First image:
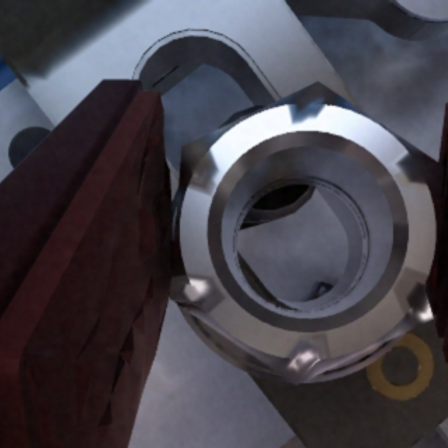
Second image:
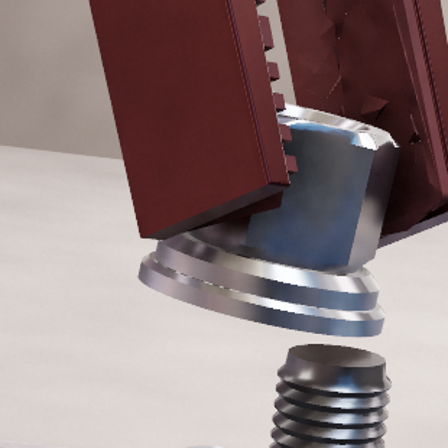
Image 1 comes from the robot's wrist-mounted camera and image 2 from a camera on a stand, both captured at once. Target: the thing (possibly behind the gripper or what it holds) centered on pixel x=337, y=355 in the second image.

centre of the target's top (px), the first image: (267, 160)
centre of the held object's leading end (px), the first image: (299, 247)
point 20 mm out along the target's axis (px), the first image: (286, 137)
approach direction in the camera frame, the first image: [-0.11, -0.03, 0.99]
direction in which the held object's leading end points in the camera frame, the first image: [0.00, 0.03, 1.00]
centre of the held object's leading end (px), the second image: (260, 303)
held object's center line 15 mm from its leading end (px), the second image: (286, 190)
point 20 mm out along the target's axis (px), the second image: (354, 200)
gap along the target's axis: 4.7 mm
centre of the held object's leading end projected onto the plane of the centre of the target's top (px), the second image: (256, 339)
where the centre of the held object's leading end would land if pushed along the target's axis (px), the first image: (294, 247)

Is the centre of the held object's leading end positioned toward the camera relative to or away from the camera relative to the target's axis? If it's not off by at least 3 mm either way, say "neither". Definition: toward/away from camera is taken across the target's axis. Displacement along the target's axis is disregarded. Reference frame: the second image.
away

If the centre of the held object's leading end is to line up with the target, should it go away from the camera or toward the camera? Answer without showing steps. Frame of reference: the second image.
toward

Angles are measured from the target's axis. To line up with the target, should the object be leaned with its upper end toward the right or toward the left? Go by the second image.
Its upper end should be leaned toward the left.

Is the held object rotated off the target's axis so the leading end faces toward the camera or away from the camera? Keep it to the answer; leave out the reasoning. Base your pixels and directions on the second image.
toward

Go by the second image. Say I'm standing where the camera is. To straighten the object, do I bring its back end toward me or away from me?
Toward

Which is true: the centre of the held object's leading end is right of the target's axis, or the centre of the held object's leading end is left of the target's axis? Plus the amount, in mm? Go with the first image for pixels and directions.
right, 3.5 mm

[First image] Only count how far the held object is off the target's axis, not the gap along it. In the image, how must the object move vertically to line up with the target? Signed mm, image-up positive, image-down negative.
+10.9 mm

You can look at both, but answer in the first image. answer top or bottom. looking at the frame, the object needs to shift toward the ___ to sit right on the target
top
